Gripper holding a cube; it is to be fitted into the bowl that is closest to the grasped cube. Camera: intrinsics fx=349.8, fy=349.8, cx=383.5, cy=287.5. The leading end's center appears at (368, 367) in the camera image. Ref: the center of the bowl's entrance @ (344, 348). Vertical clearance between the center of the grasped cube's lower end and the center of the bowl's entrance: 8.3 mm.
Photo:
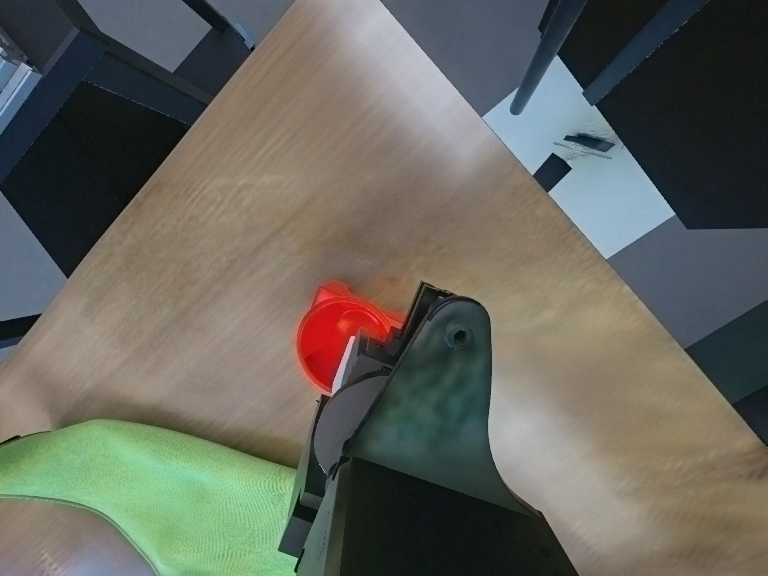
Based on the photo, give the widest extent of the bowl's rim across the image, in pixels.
94 px
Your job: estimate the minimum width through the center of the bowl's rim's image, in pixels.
86 px
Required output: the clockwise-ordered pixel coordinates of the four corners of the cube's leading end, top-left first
(351, 334), (404, 352), (384, 399), (332, 383)
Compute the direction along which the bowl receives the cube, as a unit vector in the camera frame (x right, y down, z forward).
[0.18, -0.15, 0.97]
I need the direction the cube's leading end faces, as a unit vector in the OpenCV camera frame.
[-0.09, -0.19, 0.98]
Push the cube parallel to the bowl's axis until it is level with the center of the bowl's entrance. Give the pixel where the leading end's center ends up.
(372, 361)
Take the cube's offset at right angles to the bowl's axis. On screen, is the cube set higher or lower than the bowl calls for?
lower
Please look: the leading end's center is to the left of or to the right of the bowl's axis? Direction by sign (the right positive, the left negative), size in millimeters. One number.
12.7
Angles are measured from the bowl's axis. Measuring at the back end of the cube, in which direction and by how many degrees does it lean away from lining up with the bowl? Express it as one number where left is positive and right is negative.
-15.7°
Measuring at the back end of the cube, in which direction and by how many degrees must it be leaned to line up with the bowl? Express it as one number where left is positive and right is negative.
+15.7°
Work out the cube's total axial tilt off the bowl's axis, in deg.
15.9°
